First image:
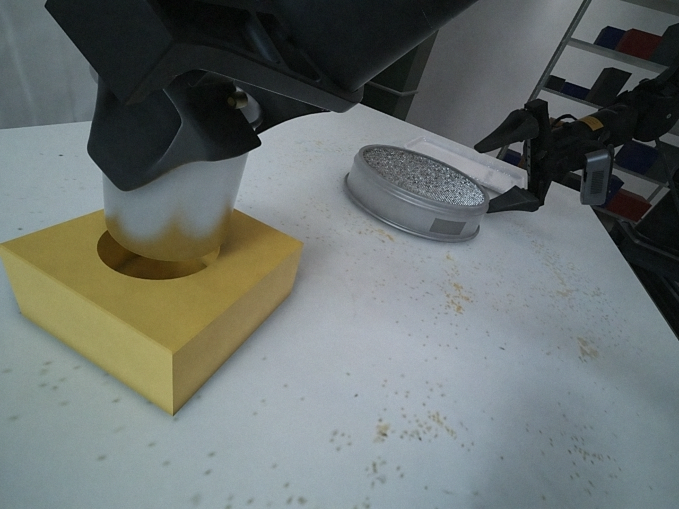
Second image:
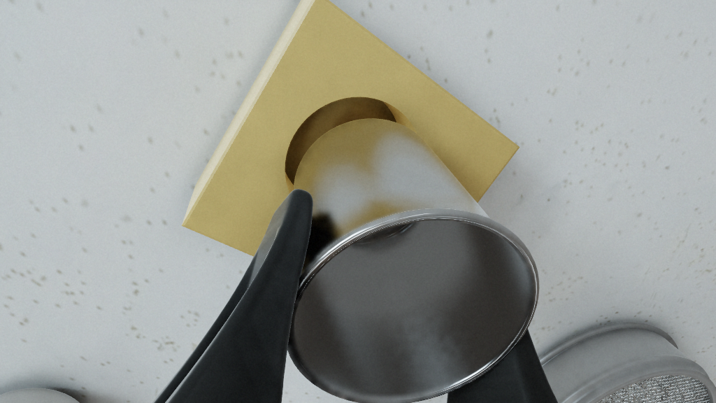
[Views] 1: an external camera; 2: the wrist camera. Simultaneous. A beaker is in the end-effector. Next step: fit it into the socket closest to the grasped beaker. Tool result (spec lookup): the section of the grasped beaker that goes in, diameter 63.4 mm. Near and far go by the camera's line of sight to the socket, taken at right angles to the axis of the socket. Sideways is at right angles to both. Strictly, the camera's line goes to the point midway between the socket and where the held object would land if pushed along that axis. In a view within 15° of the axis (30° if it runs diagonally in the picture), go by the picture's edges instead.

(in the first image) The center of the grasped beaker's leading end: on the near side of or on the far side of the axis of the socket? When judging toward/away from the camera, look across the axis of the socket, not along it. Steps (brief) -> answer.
The first image: leading end at (170, 226), socket at (162, 243)
The second image: leading end at (366, 185), socket at (356, 168)
Let g be the gap along the axis, d the offset away from the first image's camera, and s the offset to the right in the first image
s ≈ 4.0 mm
In the first image it looks 10.2 mm out along the axis: 0.81 g + 0.59 d - 0.01 s = 10.2
In the second image it looks -0.7 mm across the axis (right is positive): 0.93 d - 0.36 s = -0.7
Solving: g = 12.1 mm, d = 0.8 mm
So: Far side
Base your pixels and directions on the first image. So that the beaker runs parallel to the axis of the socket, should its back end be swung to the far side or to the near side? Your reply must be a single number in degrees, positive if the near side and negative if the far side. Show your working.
If it were straight, the beaker would be seen about 56° from end-on
It's seen about 51° from end-on
Its back end leans 56 - 51 = 5° to the near side, so its leading end points to the far side
So: -5
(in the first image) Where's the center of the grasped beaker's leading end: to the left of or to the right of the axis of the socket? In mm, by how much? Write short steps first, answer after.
Leading end at (170, 226), socket at (162, 243)
Gap along the axis ≈ 12.1 mm
Pushed straight in, it lands at (170, 243)
Its miss has a component of 7.6 px right
Scale that way ≈ 1.87 px/mm
Offset = 7.6 / 1.87 = 4.1 mm
So: 4.1 mm right
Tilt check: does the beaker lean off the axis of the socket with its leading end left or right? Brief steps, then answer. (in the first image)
Leading end at (170, 226)
30 mm back along its center line: (175, 183)
If it were straight, that would be at (169, 179)
The difference has a component of 5.6 px right
At about 2.1 px/mm, that's 5.6 / 2.1 = 2.7 mm
Its back end leans asin(2.7 / 30) = 5° that way, so its leading end points left
So: Left
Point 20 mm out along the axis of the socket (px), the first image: (162, 215)
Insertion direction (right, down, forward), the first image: [-0.27, 0.79, 0.55]
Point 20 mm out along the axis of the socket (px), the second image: (367, 184)
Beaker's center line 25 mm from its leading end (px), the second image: (376, 215)
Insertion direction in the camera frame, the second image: [-0.23, -0.39, 0.89]
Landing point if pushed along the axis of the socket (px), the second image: (359, 176)
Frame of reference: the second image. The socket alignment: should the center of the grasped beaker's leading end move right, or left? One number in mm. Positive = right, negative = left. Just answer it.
-1.6
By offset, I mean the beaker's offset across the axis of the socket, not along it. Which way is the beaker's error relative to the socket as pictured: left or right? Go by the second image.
Right
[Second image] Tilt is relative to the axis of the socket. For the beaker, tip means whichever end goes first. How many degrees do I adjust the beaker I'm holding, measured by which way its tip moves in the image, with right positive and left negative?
-5°
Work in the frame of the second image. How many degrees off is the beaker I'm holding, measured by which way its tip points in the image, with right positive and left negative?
5°
